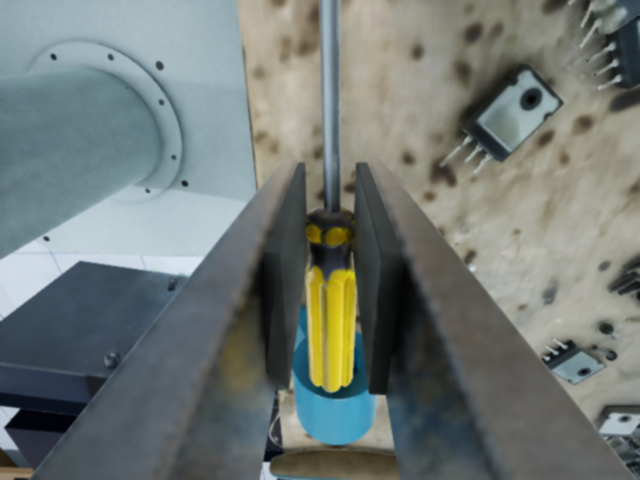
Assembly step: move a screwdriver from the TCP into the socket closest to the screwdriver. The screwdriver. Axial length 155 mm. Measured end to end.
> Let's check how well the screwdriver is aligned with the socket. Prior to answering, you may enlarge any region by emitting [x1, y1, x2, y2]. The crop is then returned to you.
[160, 180, 460, 480]
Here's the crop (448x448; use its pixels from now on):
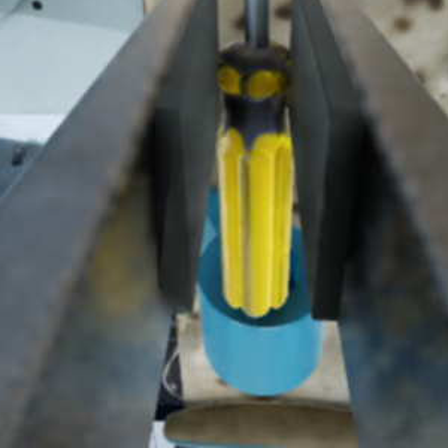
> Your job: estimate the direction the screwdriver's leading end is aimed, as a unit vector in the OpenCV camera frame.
[0.02, 0.89, 0.46]
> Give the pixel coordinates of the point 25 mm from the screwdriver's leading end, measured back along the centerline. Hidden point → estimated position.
[255, 218]
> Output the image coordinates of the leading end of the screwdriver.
[255, 292]
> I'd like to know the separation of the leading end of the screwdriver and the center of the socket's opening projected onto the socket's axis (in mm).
3.6
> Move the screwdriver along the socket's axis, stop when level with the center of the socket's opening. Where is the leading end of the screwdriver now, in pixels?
[255, 301]
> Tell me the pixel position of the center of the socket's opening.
[263, 267]
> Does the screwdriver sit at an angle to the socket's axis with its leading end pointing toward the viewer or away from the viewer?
toward
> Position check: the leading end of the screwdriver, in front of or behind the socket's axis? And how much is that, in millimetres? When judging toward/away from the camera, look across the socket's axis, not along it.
11.0 mm in front
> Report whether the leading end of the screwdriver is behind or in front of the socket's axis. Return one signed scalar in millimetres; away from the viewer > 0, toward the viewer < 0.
-11.0
